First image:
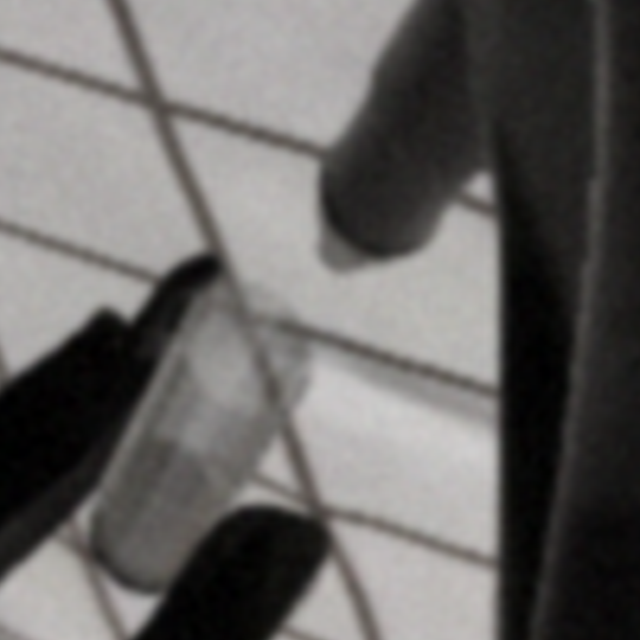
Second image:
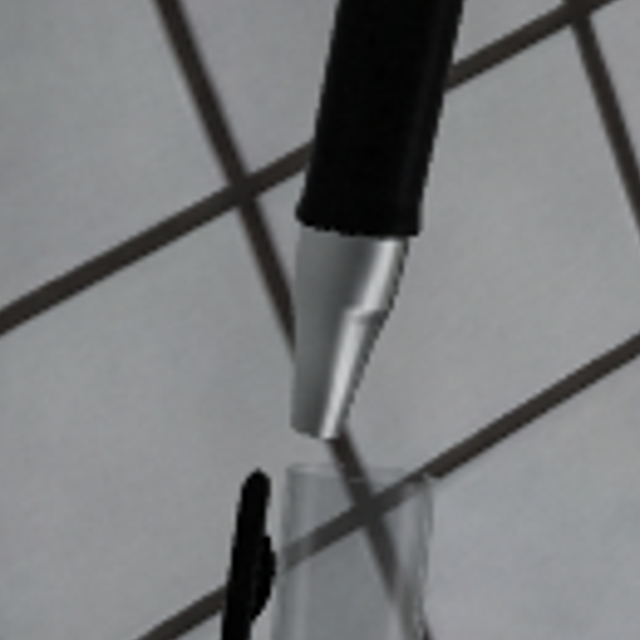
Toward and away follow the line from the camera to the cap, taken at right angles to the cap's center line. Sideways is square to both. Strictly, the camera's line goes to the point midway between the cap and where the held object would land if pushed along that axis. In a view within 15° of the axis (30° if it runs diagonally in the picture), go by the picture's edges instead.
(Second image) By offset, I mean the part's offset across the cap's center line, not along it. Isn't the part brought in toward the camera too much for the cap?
No
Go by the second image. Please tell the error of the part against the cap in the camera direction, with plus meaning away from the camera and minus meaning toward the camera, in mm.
+10 mm
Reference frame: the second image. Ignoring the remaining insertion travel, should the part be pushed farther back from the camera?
No.
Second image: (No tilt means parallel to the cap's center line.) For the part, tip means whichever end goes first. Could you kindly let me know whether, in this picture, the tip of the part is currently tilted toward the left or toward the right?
The tip is tilted toward the left.
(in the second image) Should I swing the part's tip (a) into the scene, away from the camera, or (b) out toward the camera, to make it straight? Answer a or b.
b
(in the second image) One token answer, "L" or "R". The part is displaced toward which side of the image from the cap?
L
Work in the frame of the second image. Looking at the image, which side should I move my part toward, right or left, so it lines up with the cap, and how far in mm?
Right, 3 mm
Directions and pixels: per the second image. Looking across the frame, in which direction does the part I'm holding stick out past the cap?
To the left.
